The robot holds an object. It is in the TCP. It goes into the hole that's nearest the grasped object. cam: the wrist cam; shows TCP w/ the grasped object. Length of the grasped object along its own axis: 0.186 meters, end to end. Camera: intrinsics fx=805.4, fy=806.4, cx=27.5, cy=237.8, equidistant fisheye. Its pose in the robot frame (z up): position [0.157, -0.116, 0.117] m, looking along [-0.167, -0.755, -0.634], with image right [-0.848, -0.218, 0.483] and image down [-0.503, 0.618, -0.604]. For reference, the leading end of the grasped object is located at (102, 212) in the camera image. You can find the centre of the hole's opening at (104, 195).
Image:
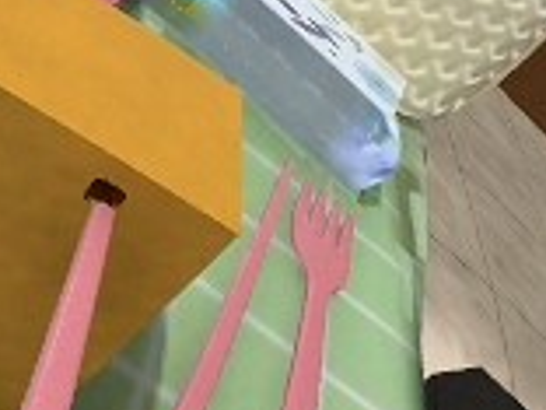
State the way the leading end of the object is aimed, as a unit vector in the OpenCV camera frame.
[0.24, -0.61, 0.76]
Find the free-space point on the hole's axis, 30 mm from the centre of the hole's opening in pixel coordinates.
(64, 355)
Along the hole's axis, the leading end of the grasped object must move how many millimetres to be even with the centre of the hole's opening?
0 mm
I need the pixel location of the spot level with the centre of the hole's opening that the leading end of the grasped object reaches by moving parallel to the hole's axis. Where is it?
(102, 211)
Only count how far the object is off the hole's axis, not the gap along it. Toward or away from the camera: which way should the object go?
Toward the camera
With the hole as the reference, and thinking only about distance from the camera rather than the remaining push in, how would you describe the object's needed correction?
Closer to the camera
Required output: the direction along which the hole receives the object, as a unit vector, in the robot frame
[0.00, -1.00, 0.00]
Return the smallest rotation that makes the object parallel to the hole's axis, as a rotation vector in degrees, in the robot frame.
[0, 0, 1]
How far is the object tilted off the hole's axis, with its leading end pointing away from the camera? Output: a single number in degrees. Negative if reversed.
0
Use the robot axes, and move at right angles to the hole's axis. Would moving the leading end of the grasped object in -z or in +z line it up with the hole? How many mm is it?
2 mm +z
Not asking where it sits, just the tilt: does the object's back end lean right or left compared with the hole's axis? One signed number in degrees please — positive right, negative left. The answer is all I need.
-1
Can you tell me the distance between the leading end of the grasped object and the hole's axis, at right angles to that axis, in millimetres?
3
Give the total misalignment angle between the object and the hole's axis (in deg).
1
